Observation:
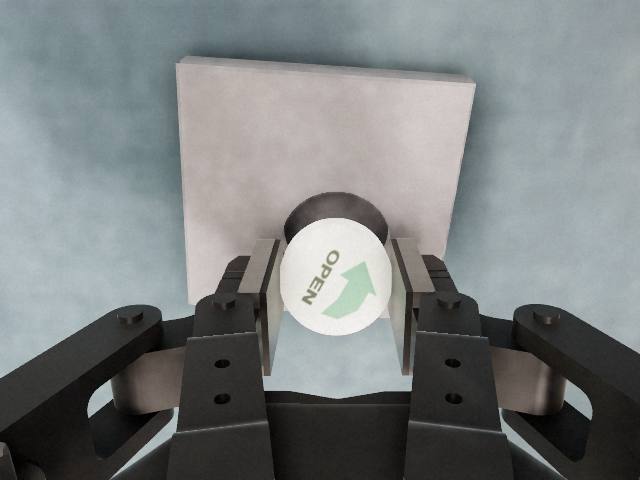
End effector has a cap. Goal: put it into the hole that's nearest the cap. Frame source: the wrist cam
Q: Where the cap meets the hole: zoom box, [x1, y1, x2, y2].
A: [220, 120, 450, 350]
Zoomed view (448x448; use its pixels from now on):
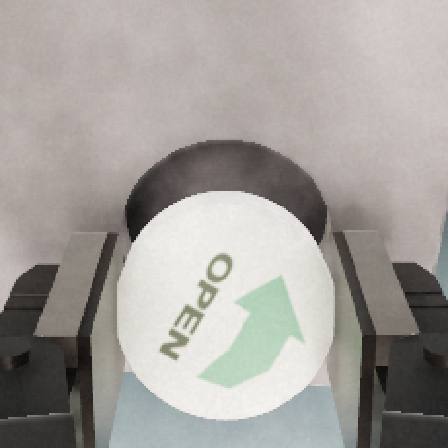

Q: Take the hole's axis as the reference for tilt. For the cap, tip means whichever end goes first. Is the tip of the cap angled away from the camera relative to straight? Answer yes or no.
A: yes

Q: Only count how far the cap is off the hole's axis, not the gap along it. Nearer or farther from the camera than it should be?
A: farther

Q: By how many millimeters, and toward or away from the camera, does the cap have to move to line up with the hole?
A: 6.2 mm toward the camera.
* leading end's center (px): [224, 294]
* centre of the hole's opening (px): [225, 237]
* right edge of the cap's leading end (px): [329, 296]
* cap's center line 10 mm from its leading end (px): [225, 308]
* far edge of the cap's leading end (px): [223, 396]
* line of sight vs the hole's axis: 27.0 deg
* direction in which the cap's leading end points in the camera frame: [0.02, -0.14, 0.99]
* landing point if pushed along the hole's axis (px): [225, 272]
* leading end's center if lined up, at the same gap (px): [225, 259]
